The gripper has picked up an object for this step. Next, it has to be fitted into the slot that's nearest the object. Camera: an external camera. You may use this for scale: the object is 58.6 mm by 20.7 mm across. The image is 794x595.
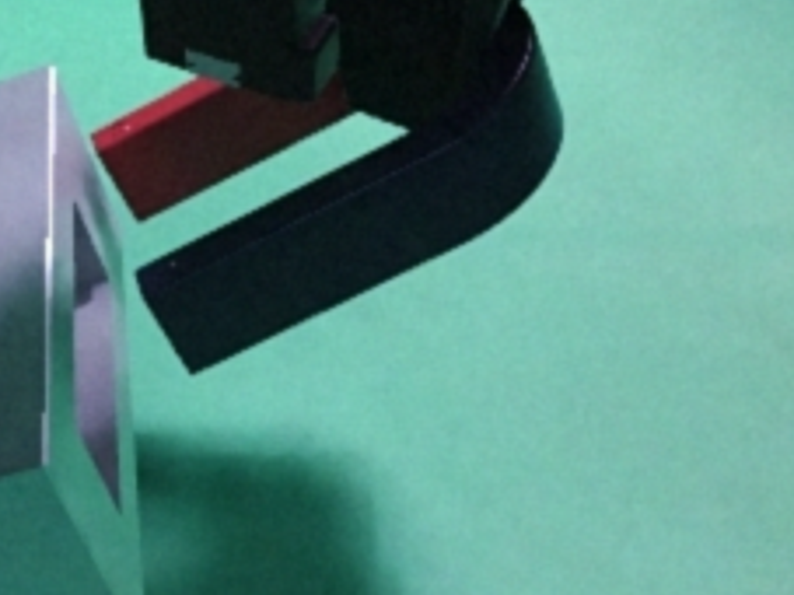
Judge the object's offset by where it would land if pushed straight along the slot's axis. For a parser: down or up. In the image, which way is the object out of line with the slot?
up
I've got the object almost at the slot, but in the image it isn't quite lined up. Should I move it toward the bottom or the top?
bottom
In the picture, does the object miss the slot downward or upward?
It misses upward in the picture.
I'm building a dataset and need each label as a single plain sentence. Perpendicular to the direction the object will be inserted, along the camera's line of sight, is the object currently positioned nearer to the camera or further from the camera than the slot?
It is positioned further from the camera.
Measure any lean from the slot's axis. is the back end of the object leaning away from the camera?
yes
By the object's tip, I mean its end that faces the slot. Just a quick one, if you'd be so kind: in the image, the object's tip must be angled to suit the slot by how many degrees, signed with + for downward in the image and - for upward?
-10.7°
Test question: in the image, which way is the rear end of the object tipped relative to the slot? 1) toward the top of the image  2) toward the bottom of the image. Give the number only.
1
